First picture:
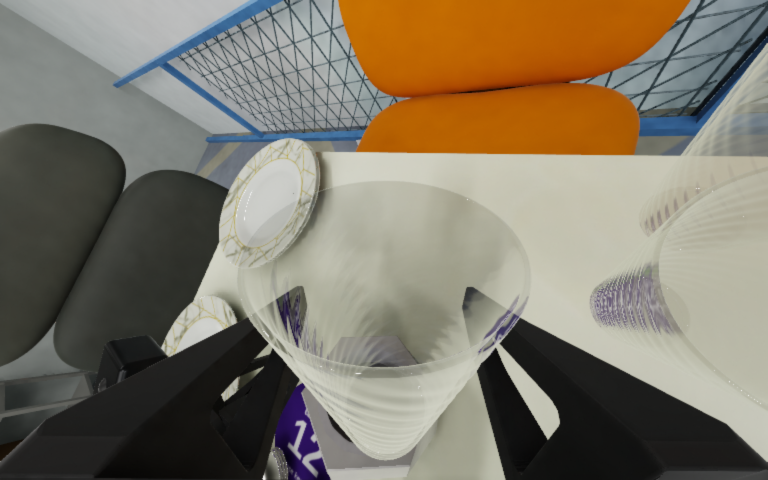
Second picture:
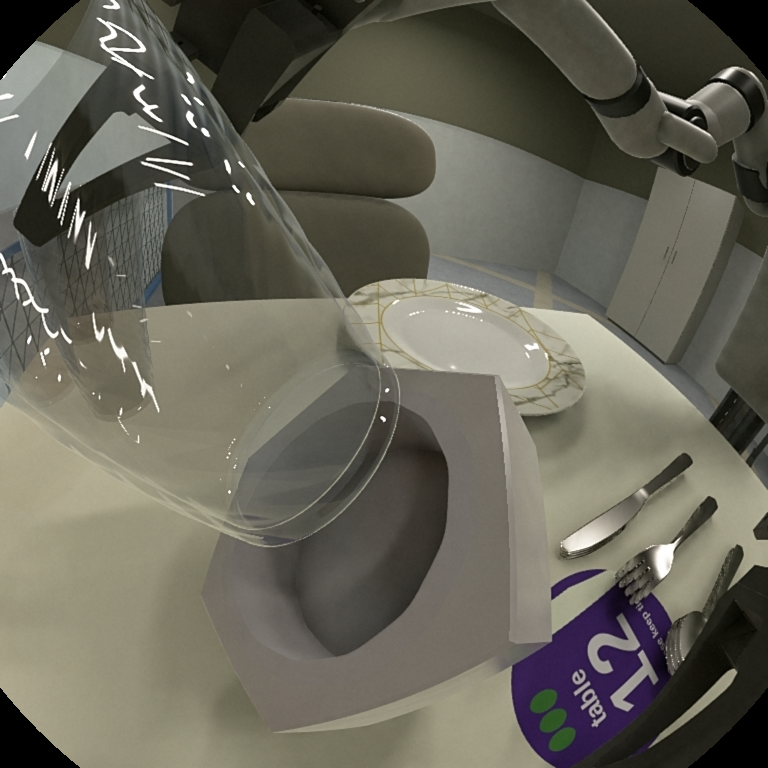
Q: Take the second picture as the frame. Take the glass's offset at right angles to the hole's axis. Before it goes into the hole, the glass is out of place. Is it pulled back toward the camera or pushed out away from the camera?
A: Pushed out
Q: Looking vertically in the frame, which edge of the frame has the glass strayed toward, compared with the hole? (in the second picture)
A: The top edge
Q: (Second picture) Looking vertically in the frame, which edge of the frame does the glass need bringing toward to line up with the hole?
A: The bottom edge
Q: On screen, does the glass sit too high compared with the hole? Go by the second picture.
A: Yes
